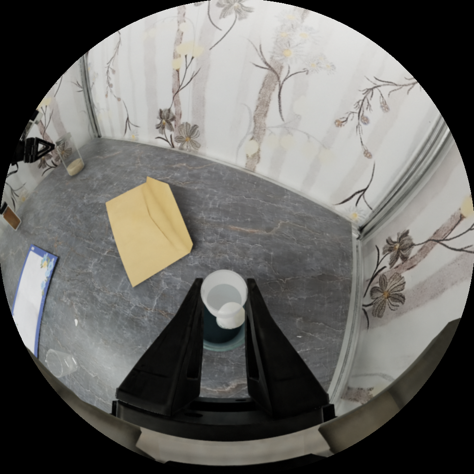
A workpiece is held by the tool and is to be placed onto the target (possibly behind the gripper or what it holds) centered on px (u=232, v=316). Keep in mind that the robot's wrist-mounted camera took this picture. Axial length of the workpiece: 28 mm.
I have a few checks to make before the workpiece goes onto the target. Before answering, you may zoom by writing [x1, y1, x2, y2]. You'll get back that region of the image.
[160, 260, 260, 360]
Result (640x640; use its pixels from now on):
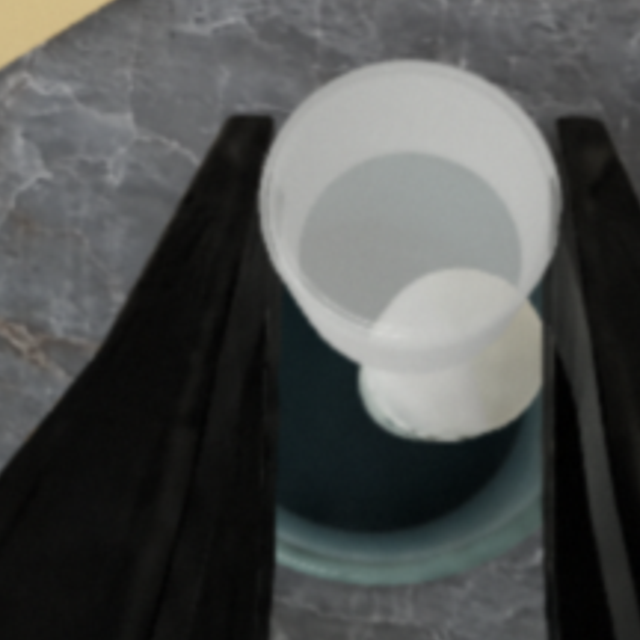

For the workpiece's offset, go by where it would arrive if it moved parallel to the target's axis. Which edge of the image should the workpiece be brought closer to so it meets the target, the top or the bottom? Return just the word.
bottom

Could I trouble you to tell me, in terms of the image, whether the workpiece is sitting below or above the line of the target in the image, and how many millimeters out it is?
Above, 8.6 mm

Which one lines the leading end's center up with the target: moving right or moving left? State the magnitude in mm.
9.0 mm right

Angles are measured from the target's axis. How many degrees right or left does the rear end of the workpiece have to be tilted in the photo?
4° right.

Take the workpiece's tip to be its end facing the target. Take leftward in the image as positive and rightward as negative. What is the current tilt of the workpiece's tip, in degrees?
-4°

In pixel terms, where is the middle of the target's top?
(464, 359)

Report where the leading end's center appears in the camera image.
(410, 257)

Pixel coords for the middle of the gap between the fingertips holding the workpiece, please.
(412, 173)

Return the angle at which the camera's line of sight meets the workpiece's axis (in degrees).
11

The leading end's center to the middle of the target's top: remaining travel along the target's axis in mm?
Unclear when looking along the axis: roughly 20 to 35 mm. A look from the side would settle it.

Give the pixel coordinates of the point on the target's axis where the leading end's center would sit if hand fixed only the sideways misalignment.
(494, 338)

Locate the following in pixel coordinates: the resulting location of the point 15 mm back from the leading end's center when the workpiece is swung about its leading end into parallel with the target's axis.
(420, 229)

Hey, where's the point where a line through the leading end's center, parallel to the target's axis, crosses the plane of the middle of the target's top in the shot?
(396, 293)
